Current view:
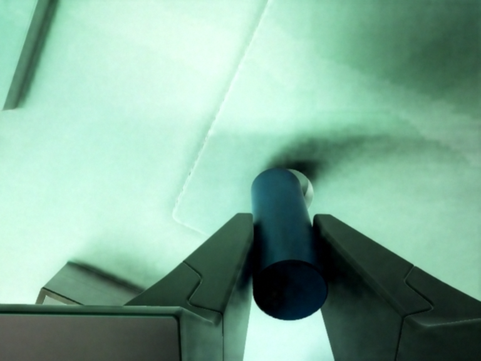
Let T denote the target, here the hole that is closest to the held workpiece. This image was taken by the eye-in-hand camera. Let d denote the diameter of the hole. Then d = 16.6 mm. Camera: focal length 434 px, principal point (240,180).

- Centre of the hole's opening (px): (286,194)
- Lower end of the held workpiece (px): (276,190)
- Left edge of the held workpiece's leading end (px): (251,194)
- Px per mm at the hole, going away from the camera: 3.0
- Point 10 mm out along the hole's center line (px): (288,204)
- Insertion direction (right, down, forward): [0.04, -0.25, 0.97]
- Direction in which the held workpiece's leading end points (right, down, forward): [0.01, -0.41, 0.91]
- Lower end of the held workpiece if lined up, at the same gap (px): (287,198)
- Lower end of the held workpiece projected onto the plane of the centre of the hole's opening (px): (275,187)
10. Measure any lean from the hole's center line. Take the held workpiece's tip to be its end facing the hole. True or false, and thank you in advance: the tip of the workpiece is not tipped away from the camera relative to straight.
True
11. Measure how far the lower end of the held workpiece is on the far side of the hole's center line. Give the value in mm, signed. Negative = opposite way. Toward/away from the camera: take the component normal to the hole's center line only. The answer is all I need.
-3.0
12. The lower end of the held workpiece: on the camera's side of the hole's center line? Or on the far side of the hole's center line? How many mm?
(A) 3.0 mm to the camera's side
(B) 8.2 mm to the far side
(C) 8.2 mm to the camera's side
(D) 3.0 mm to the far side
A
